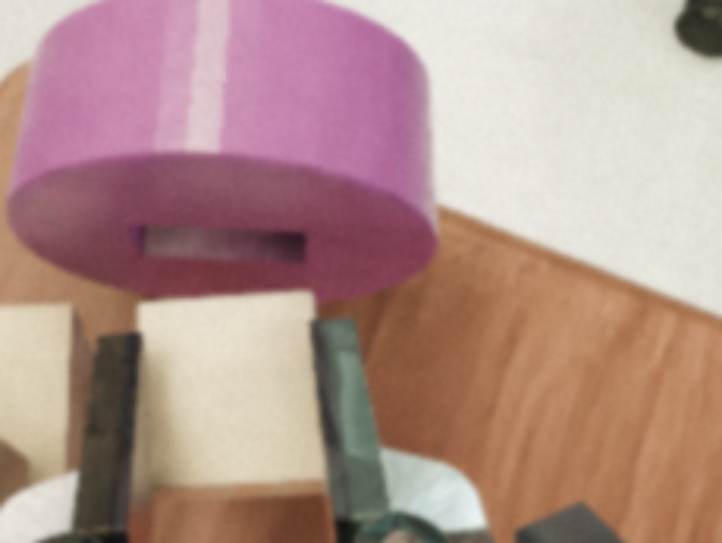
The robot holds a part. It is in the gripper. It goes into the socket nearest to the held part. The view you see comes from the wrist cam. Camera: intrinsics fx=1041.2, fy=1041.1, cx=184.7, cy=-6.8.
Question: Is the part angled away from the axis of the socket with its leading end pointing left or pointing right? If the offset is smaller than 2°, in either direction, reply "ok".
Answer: left
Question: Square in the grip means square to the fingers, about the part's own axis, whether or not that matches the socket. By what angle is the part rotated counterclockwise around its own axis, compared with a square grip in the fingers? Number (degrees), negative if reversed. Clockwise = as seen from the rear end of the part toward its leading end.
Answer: 0
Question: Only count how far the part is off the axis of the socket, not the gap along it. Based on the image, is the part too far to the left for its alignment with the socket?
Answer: No
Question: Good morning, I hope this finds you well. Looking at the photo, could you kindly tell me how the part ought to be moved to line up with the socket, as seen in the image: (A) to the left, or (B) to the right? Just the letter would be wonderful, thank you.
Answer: A
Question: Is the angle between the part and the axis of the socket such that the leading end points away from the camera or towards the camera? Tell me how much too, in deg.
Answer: away, 1°
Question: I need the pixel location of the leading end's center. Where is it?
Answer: [227, 307]
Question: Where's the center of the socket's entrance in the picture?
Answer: [218, 244]
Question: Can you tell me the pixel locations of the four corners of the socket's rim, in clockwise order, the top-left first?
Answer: [126, 224], [306, 232], [305, 263], [138, 255]
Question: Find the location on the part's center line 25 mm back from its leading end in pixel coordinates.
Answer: [237, 463]
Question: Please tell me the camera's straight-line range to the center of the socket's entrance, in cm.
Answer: 19.4 cm
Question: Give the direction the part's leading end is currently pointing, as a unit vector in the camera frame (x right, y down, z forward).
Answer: [-0.04, -0.83, 0.55]
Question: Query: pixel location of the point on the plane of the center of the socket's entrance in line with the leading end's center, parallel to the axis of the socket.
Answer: [231, 241]
